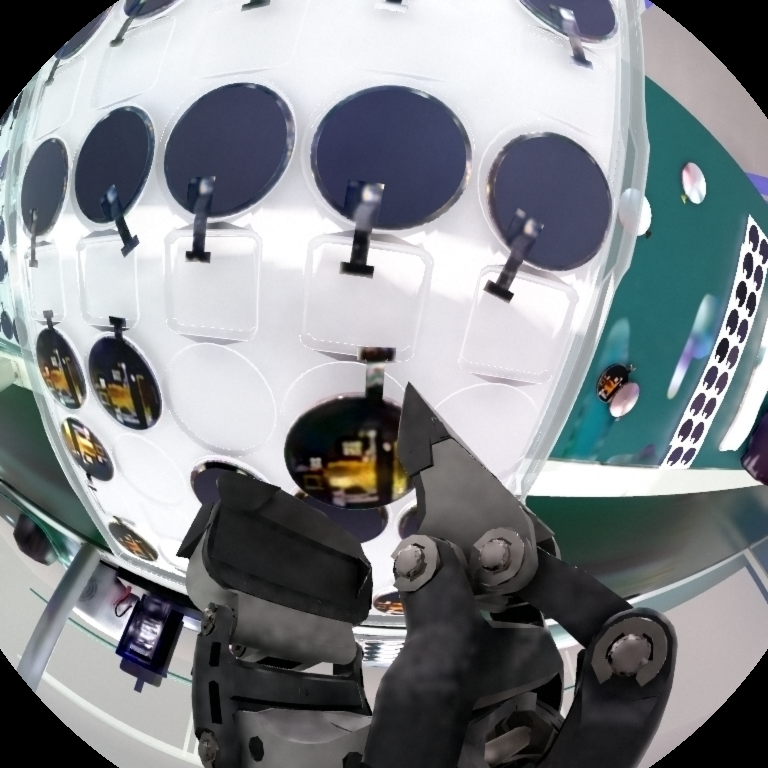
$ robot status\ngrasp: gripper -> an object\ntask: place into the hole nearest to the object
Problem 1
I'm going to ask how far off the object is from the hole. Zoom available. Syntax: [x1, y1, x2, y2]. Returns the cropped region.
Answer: [240, 320, 510, 590]
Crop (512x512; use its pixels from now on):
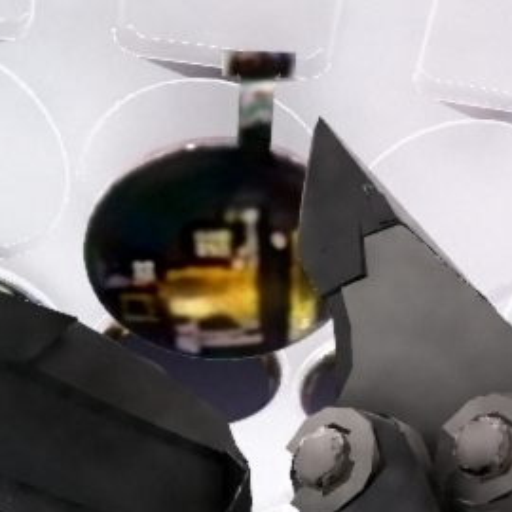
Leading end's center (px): [222, 256]
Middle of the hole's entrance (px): [203, 201]
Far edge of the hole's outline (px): [192, 295]
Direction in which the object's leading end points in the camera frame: [-0.07, -0.44, 0.89]
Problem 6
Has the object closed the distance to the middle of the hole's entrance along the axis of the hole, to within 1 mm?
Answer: No
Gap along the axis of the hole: 16 mm
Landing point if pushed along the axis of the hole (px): [228, 202]
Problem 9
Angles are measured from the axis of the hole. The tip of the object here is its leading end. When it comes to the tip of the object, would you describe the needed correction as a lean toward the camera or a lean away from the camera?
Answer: Toward
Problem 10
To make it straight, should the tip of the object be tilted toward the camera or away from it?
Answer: The tip should be tilted 1.5° toward the camera.
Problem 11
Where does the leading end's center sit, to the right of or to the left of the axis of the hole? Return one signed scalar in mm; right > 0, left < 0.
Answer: 5
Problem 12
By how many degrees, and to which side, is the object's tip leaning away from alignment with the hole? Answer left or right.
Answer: 3.9 degrees, left
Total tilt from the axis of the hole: 4.2°
